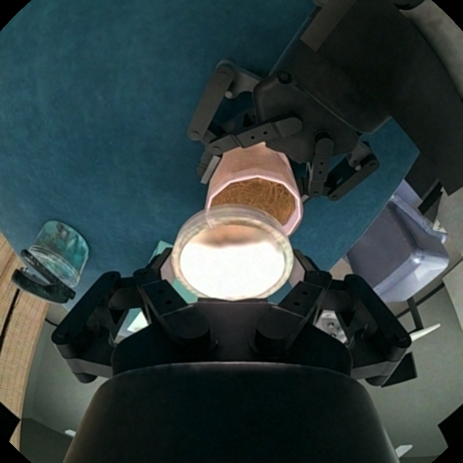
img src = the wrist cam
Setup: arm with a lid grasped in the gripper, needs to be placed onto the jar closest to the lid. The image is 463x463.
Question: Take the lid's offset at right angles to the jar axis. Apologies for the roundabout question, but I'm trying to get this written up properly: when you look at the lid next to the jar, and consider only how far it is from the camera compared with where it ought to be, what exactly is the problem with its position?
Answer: It's too far from the camera

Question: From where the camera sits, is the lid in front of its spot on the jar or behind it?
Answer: behind

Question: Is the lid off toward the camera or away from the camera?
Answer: away from the camera

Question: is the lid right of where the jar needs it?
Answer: no

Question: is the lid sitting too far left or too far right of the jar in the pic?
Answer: too far left

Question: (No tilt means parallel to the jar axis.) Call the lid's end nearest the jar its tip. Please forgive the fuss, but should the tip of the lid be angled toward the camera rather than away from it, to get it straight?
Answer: Yes

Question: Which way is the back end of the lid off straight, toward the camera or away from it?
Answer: Toward the camera, by 11°.

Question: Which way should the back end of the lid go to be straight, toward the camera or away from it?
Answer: Away from the camera, by 11°.
